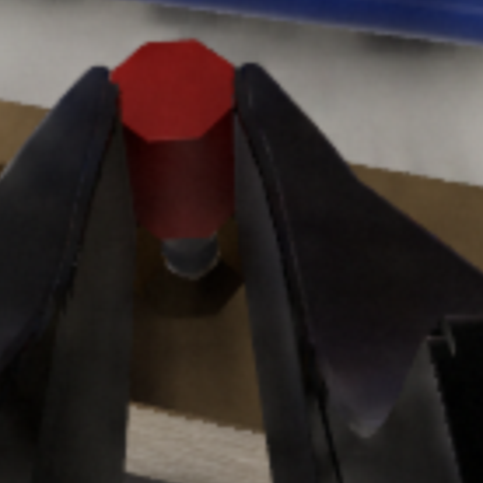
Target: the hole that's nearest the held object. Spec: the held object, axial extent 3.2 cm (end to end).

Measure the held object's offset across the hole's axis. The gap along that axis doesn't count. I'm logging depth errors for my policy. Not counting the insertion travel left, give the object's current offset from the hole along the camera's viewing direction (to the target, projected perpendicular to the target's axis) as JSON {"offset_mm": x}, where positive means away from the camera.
{"offset_mm": -1.8}
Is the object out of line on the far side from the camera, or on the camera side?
On the camera side, 1.8 mm.
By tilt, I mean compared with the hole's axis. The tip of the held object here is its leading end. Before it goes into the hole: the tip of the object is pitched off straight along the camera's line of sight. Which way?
Toward the lens
